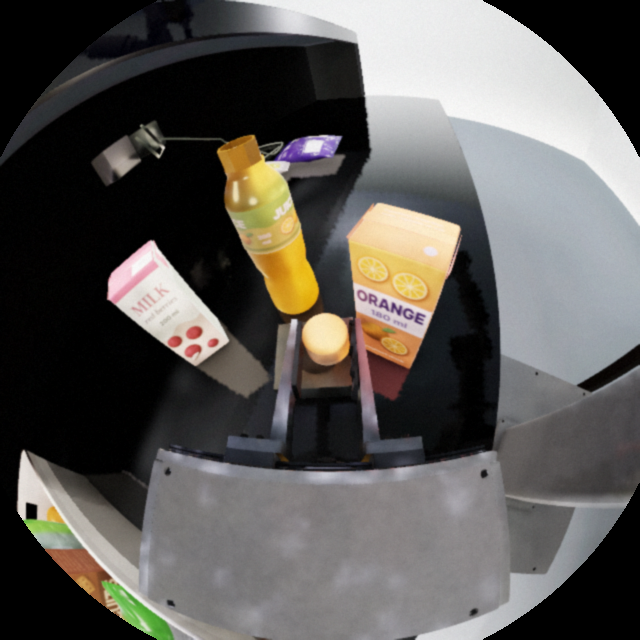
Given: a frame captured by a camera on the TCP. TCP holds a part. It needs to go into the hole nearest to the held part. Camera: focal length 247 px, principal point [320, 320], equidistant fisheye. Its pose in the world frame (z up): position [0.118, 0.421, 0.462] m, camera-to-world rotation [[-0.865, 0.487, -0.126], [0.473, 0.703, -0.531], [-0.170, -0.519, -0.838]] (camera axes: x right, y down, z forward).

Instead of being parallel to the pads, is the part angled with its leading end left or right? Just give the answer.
right

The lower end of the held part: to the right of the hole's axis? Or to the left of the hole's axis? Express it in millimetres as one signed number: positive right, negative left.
9.5

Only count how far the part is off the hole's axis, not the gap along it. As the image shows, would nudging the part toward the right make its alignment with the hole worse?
Yes

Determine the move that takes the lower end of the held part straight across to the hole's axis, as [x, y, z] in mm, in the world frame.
[8.8, -4.6, 0.0]

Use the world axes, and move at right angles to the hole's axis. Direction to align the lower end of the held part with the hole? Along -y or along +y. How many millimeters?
-y, 4.6 mm

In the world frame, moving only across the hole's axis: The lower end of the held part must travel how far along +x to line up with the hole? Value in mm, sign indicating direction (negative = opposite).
8.8

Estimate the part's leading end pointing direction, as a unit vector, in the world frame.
[-0.01, -0.05, -1.00]

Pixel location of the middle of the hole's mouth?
[317, 352]

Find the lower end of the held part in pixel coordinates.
[328, 344]

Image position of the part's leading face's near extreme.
[335, 363]

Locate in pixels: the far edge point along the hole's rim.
[310, 334]

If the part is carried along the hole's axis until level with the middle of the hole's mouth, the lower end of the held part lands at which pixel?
[330, 351]
